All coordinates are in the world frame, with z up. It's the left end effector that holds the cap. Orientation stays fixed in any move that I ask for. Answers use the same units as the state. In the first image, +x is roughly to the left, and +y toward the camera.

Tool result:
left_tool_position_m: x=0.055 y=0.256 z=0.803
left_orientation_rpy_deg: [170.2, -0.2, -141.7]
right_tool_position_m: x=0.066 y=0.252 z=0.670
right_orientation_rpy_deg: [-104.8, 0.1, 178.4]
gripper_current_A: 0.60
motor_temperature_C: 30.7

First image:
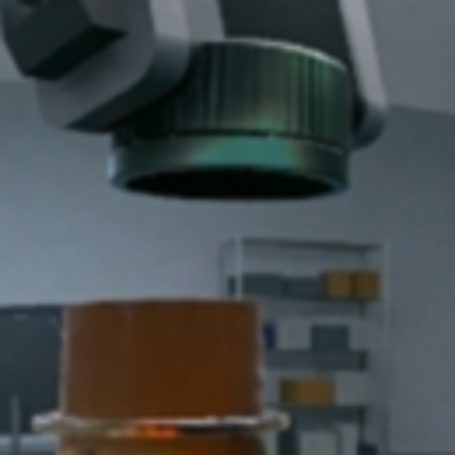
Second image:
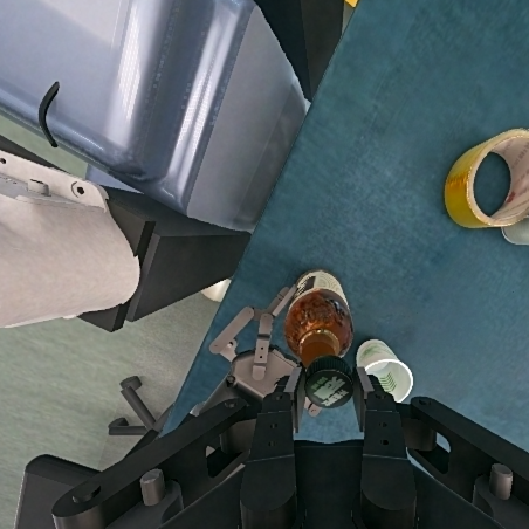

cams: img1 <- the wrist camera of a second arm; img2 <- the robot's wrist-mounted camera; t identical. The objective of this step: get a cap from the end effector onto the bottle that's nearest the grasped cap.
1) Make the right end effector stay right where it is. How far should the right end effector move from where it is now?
x=0.000 y=0.000 z=0.000
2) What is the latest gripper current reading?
0.60 A
